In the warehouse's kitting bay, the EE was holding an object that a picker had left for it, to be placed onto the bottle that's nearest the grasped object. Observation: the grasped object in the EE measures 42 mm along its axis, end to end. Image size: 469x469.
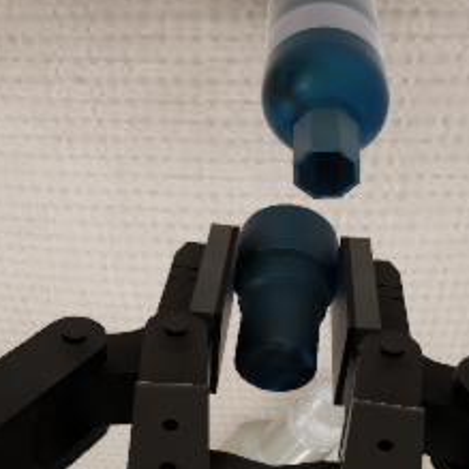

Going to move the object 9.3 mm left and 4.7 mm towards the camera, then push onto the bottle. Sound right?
No. That move goes the wrong way. Tilt the object's back end 3° away from the camera, pivoting on its leading end. Shift the object 9.3 mm right and 4.7 mm towards the camera. Then push it straight on.
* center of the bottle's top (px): (326, 173)
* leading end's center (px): (289, 240)
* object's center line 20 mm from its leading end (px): (285, 297)
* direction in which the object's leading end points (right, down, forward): [0.11, -0.46, 0.88]
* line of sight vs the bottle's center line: 40°
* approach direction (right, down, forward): [0.09, -0.51, 0.86]
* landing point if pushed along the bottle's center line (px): (291, 187)
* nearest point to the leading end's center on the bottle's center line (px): (327, 226)
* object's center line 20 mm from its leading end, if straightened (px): (286, 301)
